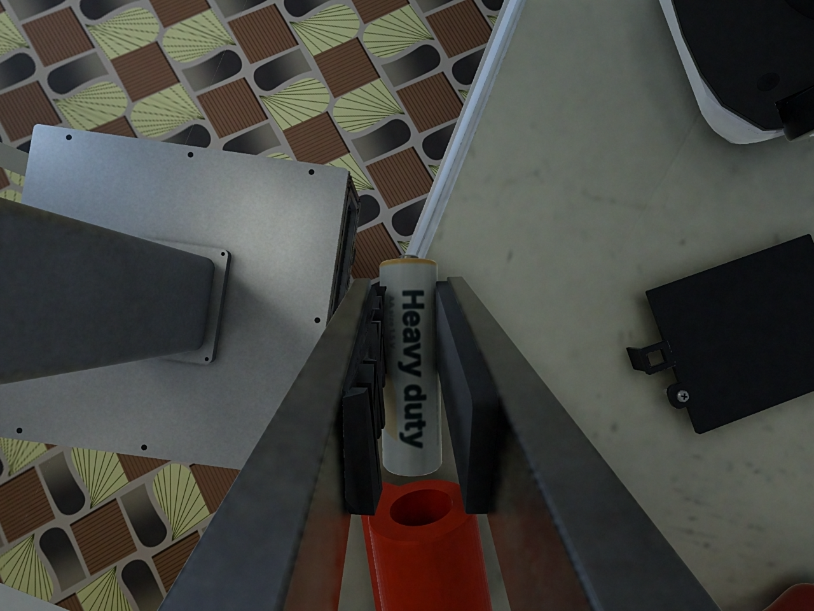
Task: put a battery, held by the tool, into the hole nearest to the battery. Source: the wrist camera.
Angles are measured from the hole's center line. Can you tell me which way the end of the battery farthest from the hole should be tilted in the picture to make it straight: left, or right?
Left

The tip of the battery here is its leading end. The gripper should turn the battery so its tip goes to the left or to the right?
So the tip goes to the right.

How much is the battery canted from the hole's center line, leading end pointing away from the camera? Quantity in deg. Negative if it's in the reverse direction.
-1

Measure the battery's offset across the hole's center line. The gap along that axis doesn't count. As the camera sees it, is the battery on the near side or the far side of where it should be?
the near side
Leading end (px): [412, 465]
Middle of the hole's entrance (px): [420, 506]
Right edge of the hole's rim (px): [452, 500]
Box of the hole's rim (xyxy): [389, 489, 452, 526]
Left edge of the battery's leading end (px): [382, 466]
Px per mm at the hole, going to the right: 4.1
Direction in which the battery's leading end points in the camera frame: [0.02, 1.00, -0.05]
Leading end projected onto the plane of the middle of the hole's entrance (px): [419, 512]
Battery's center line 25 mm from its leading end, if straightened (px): [395, 361]
